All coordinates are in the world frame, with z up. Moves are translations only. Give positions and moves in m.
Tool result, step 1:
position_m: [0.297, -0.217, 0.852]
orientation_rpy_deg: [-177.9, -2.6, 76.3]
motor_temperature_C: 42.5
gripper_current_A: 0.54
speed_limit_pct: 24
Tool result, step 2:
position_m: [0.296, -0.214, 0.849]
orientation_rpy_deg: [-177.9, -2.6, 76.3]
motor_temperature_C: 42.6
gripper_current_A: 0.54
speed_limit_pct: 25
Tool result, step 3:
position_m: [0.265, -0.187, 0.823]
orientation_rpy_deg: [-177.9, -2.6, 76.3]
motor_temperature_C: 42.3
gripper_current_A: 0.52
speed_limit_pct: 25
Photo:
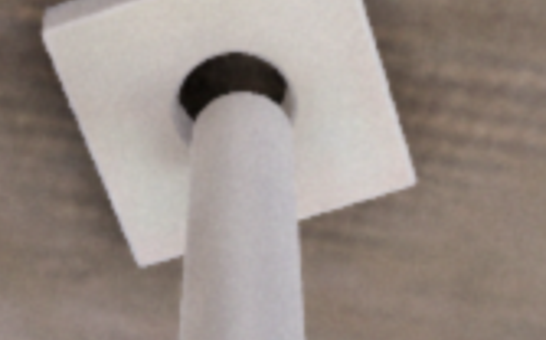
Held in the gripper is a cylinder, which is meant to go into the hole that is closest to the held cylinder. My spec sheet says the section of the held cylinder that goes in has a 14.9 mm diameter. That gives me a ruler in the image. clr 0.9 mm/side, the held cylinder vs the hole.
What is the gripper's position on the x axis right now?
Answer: 0.265
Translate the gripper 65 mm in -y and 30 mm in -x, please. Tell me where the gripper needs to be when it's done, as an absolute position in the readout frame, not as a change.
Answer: [0.235, -0.252, 0.823]
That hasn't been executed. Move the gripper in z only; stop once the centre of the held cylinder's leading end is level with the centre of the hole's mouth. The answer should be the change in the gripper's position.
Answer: [0.000, 0.000, -0.003]
